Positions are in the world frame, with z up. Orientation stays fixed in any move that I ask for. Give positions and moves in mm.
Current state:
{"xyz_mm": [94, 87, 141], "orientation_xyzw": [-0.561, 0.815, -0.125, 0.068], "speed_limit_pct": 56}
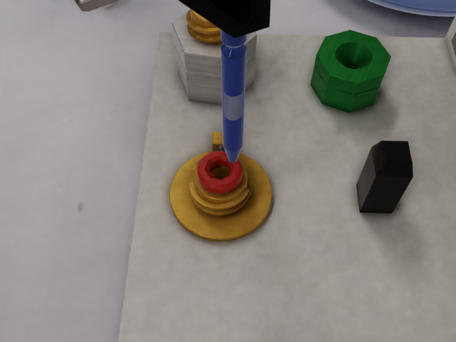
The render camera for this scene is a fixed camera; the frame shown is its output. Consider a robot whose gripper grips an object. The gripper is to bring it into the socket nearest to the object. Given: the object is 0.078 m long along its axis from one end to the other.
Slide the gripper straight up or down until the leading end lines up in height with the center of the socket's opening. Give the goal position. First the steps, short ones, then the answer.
Now at [94, 87, 141]
Move by [0, 0, -4]
x: 94 + 0 = 94
y: 87 + 0 = 87
z: 141 - 4 = 137
=> [94, 87, 137]

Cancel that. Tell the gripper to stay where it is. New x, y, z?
[94, 87, 141]
